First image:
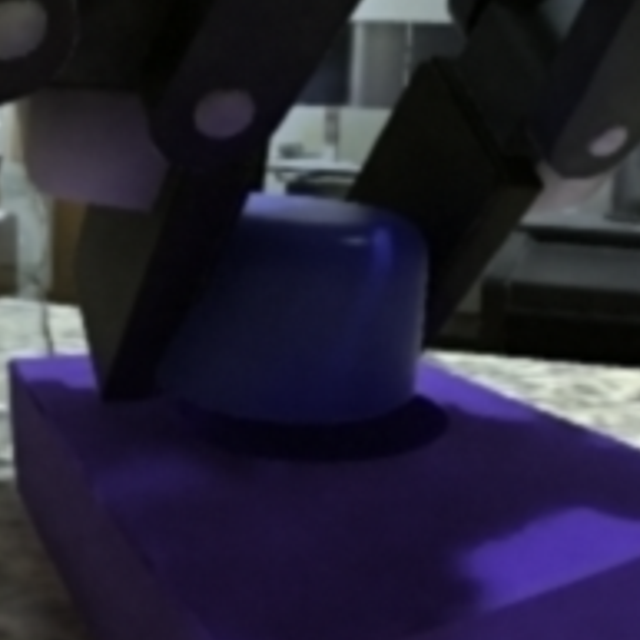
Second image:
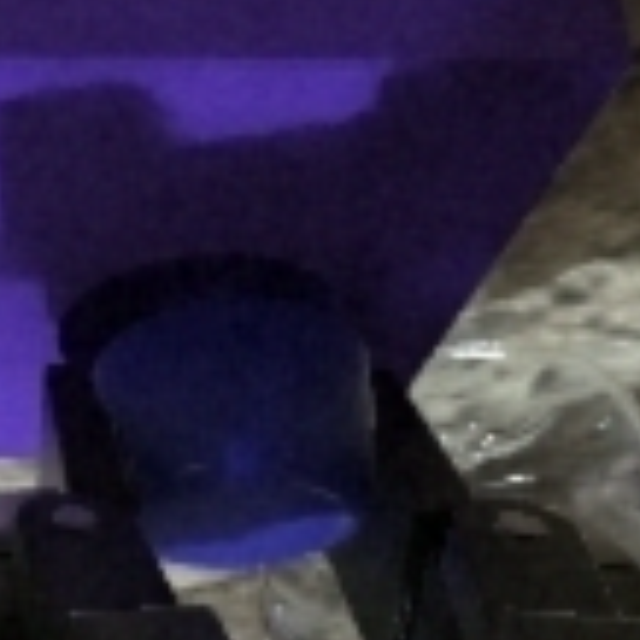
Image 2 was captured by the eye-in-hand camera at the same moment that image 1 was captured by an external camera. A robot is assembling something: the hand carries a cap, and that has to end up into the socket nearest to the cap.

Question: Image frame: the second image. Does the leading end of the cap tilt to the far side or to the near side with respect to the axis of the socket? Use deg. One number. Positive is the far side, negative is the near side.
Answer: 3

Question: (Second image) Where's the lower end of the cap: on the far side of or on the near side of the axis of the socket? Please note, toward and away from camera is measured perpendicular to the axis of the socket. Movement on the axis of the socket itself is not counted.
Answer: far side

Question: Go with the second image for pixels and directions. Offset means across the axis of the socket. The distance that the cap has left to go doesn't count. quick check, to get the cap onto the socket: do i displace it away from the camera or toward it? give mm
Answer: toward the camera, 1.8 mm

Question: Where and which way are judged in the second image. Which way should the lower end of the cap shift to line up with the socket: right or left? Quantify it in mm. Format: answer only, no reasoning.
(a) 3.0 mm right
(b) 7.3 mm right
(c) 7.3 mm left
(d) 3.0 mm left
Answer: d

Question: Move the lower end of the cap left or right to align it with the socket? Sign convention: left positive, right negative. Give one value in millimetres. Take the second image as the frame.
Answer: 3.0

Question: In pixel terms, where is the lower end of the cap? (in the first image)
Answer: (283, 376)

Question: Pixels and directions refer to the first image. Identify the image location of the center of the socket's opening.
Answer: (311, 413)

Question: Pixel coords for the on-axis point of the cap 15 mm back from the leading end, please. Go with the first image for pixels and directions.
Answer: (293, 251)

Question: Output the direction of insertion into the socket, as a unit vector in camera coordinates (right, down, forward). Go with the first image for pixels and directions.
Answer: [-0.05, 0.99, 0.11]

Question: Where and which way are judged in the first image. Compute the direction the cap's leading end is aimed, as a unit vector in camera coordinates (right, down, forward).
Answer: [-0.11, 0.98, 0.14]

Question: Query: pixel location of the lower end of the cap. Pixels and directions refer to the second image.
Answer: (227, 370)

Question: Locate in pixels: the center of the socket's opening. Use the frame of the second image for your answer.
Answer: (197, 330)

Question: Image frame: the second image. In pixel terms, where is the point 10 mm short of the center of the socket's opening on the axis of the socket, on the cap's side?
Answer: (204, 408)

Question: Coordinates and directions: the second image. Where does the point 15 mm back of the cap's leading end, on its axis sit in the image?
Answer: (236, 486)

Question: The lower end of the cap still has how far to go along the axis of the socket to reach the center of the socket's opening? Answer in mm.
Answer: 4.6 mm

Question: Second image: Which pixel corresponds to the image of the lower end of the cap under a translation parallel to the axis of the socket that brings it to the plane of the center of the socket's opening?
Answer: (224, 335)

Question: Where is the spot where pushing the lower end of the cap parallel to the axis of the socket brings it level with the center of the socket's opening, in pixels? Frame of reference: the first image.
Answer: (282, 413)
